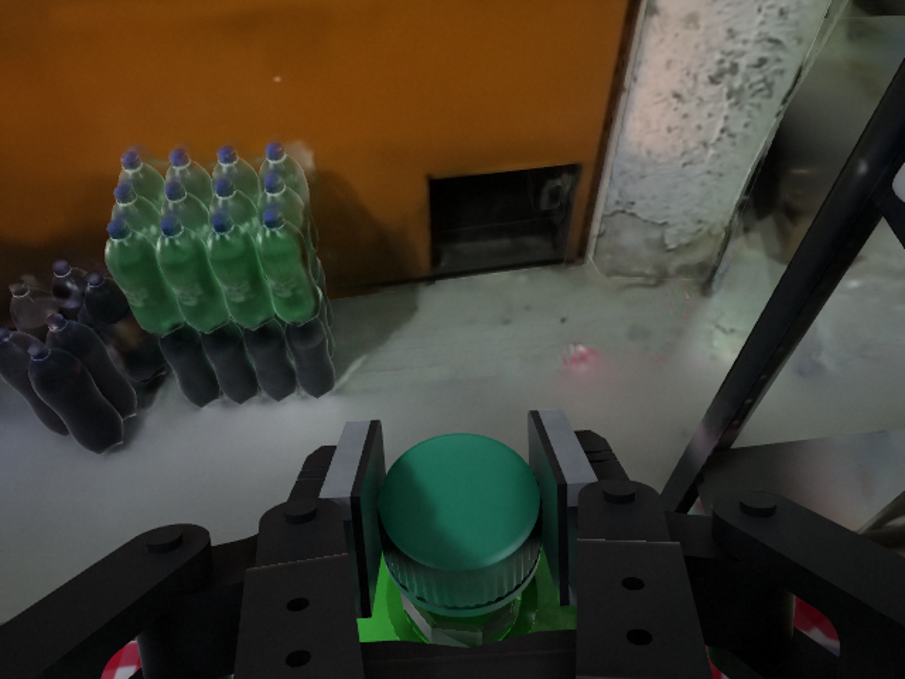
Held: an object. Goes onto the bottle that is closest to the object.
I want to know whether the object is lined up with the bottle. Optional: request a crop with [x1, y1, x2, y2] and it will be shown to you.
[310, 359, 630, 679]
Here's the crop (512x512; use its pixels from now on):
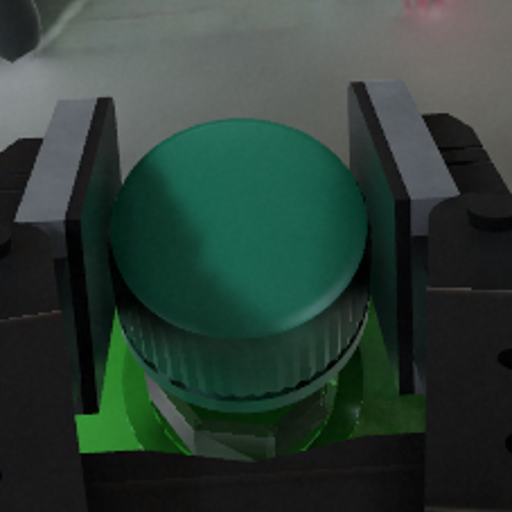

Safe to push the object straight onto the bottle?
No. Tilt the object's top 2° to the right and 9° nearer to the camera, pivoting on its lower end. Move the object 3.7 mm nearer to the camera. Then push it straight on.

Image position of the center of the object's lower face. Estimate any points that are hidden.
(242, 291)

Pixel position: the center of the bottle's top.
(243, 335)

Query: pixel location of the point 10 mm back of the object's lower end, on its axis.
(239, 247)

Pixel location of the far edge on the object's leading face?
(244, 185)

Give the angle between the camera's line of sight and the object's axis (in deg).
30

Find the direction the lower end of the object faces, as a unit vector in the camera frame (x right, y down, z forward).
[0.04, 0.71, 0.70]

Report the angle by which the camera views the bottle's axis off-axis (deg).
19

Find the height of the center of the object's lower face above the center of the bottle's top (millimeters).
5.3

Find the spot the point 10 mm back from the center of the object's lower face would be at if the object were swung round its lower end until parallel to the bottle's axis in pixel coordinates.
(242, 259)

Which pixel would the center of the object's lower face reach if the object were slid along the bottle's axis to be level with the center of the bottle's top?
(242, 306)
